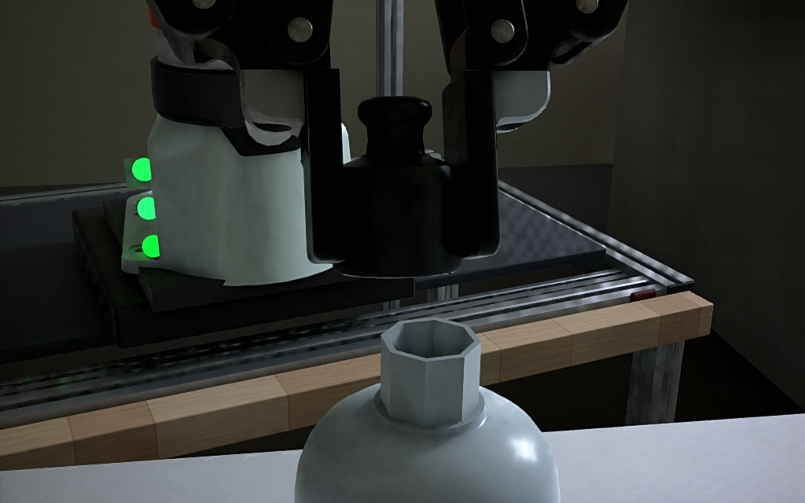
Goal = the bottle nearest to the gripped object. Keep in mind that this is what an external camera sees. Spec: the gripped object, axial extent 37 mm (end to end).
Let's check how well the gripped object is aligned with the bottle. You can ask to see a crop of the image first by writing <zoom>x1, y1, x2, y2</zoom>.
<zoom>170, 40, 560, 430</zoom>
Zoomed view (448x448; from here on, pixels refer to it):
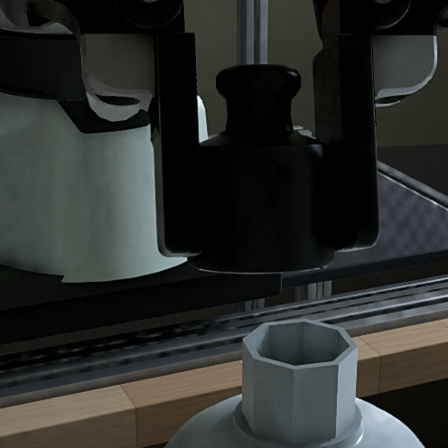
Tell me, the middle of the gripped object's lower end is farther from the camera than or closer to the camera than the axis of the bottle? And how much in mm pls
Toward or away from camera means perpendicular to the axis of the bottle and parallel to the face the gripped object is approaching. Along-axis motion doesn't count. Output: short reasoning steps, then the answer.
Lower end at (261, 264), bottle at (299, 342)
Gap along the axis ≈ 18.0 mm
Pushed straight on, it lands at (260, 351)
Its miss has a component of 9.9 px closer to the camera
Scale that way ≈ 2.31 px/mm
Offset = 9.9 / 2.31 = 4.3 mm
So: 4.3 mm closer
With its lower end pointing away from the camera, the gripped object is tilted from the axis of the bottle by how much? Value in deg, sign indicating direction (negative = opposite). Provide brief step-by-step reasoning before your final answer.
If it were straight, the gripped object would be seen about 68° from end-on
It's seen about 83° from end-on
Its rear end leans 83 - 68 = 15° farther from the camera, so its lower end points closer to the camera
So: -15
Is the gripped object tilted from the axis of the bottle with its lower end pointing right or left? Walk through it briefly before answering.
Lower end at (261, 264)
30 mm back along its center line: (258, 102)
If it were straight, that would be at (263, 106)
The difference has a component of 5.5 px left
At about 5.57 px/mm, that's 5.5 / 5.57 = 1.0 mm
Its rear end leans asin(1.0 / 30) = 2° that way, so its lower end points right
So: Right
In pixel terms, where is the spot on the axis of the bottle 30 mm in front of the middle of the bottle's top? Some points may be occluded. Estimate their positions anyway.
(303, 197)
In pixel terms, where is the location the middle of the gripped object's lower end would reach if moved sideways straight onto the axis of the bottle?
(302, 257)
